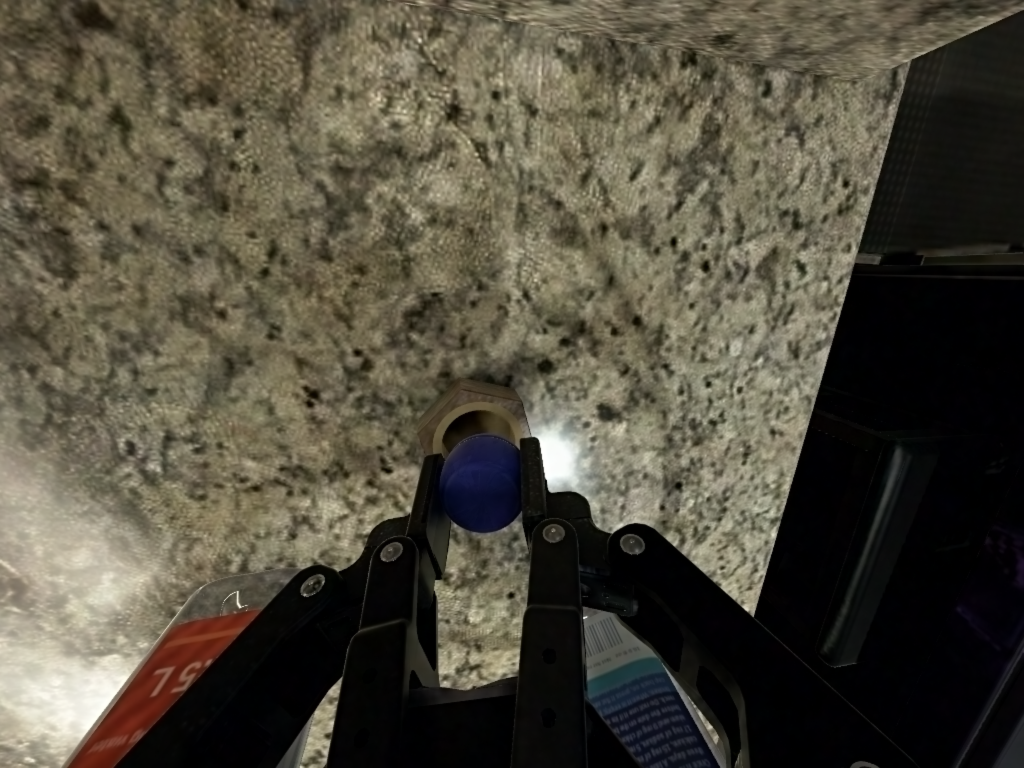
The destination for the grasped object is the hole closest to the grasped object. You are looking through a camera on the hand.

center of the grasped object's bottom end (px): (486, 468)
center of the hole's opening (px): (479, 444)
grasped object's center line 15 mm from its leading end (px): (484, 489)
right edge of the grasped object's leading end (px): (525, 461)
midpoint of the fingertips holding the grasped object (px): (486, 466)
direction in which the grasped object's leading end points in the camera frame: [0.00, -0.26, 0.97]
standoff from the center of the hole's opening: 24.0 mm
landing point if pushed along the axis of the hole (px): (480, 441)
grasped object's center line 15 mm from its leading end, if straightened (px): (491, 489)

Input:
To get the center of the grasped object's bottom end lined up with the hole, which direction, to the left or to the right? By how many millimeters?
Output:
1.0 mm left

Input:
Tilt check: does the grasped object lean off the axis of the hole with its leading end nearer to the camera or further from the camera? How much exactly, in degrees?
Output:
3.6 deg further

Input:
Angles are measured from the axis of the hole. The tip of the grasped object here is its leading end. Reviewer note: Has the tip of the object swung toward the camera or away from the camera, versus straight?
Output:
The tip has swung 3.6° away from the camera.

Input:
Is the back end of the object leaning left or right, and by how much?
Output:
Left, 9.8°

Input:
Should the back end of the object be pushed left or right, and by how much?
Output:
Right, 9.8°

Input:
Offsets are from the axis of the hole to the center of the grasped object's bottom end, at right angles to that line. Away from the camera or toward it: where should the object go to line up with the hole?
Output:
Away from it
